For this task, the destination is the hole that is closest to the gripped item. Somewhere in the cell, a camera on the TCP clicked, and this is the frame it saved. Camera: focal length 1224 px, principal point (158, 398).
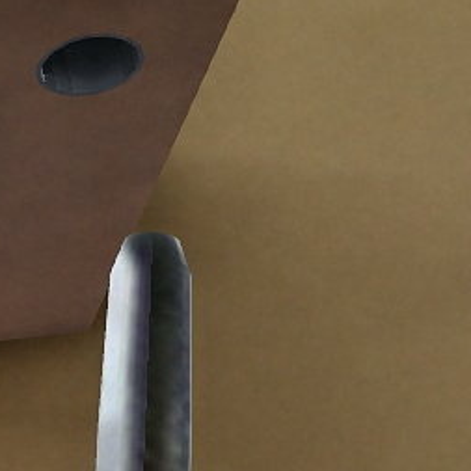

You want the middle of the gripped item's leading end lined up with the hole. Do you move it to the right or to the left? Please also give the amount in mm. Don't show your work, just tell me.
3 mm left
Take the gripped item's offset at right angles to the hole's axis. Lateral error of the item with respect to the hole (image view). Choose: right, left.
Right
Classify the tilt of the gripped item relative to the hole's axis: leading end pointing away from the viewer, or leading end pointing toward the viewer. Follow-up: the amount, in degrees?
2 degrees away
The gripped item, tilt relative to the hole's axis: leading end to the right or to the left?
Right
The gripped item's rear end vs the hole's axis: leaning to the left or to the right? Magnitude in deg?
13 degrees left
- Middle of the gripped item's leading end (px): (152, 239)
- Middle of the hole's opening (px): (90, 66)
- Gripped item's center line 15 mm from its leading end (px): (147, 376)
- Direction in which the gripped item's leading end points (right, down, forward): [0.03, -0.96, 0.29]
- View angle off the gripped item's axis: 66 degrees
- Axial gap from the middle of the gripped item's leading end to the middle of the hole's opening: 21 mm
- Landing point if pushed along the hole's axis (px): (114, 62)
